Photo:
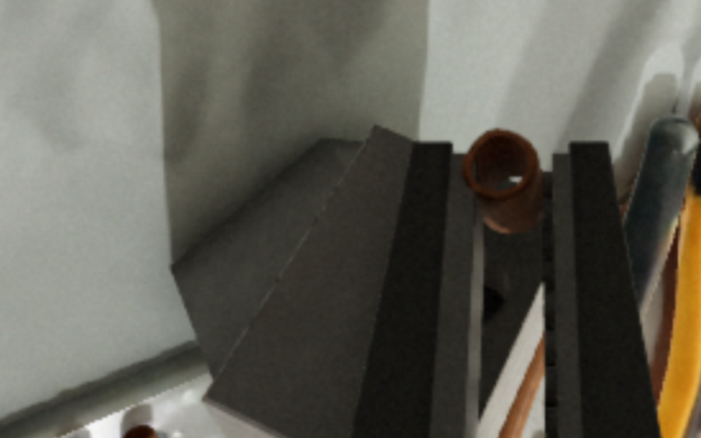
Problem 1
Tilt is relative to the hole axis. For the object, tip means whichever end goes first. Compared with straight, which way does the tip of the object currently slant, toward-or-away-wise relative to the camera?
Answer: Away from the camera
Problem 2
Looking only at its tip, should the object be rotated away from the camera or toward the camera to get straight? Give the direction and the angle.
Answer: Toward the camera, 14°
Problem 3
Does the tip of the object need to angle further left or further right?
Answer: Further left
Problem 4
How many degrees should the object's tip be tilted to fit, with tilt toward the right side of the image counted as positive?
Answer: -8°
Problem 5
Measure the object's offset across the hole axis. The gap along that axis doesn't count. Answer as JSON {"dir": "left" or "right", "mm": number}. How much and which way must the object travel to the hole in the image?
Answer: {"dir": "left", "mm": 5.5}
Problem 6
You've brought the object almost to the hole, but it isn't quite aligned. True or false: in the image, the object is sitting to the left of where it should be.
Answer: False
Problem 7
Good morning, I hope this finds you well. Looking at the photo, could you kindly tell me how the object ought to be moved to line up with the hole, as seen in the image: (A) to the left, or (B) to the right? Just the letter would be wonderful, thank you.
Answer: A
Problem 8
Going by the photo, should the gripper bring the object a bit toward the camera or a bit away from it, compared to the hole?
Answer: A bit toward the camera, 2.5 mm.
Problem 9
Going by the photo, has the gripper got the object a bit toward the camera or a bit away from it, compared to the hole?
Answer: A bit away from the camera, 2.5 mm.
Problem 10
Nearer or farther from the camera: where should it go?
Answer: nearer
